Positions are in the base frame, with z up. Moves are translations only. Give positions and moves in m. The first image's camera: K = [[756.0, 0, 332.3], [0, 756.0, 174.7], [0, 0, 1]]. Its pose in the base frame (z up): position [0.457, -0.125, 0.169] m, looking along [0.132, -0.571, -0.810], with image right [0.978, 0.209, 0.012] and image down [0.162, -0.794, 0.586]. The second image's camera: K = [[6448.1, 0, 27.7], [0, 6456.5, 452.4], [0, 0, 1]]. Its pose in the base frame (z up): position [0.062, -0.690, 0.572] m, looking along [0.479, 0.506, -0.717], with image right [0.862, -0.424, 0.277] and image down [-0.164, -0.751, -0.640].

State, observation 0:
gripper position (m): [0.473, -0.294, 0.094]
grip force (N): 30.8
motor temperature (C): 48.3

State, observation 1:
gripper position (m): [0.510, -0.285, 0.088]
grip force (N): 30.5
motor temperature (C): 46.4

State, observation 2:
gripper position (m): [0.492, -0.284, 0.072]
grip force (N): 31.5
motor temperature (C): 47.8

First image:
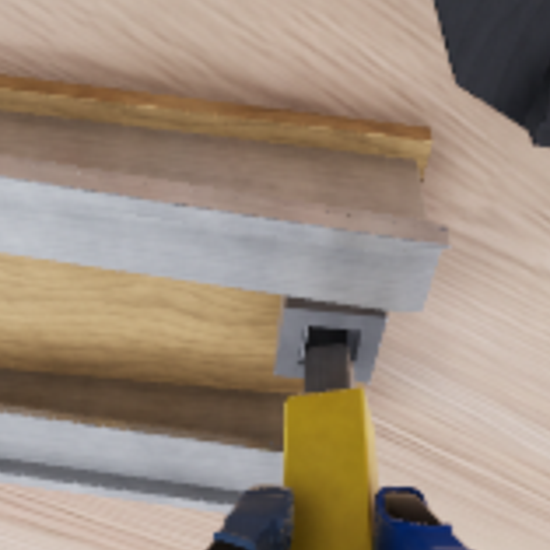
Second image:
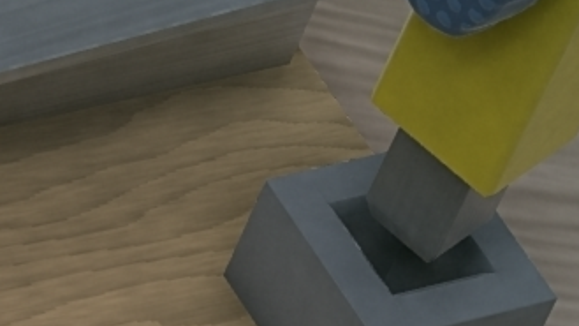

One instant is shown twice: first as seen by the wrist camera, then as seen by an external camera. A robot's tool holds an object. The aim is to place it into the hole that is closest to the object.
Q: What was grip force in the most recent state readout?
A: 31.5 N
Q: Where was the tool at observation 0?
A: [0.473, -0.294, 0.094]
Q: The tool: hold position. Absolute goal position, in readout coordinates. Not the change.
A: [0.492, -0.284, 0.072]
